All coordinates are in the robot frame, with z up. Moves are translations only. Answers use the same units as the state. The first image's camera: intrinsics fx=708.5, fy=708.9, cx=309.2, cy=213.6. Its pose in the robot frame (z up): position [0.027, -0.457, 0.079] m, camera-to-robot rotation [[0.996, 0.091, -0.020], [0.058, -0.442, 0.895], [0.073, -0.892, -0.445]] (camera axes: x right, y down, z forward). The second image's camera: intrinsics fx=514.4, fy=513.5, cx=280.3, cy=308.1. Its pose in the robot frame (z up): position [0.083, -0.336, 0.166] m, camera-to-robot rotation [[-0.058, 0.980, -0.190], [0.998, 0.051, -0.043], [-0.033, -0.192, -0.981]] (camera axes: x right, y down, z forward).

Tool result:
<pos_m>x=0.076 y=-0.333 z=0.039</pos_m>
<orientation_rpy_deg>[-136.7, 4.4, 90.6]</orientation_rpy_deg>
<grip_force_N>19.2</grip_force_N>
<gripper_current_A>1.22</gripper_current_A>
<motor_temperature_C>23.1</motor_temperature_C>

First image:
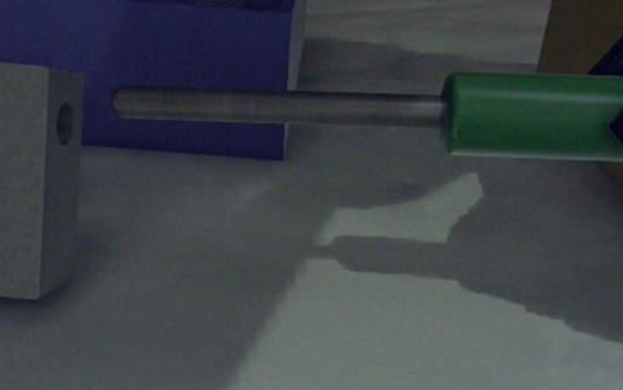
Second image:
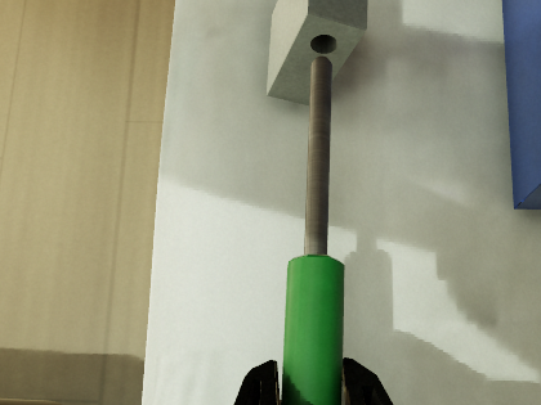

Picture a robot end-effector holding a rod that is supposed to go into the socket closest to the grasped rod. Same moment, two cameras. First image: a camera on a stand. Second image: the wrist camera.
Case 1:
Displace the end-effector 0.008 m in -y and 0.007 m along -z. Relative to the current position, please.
x=0.000 y=-0.008 z=-0.007
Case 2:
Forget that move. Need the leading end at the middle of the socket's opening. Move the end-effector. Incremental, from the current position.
x=-0.009 y=0.001 z=-0.005
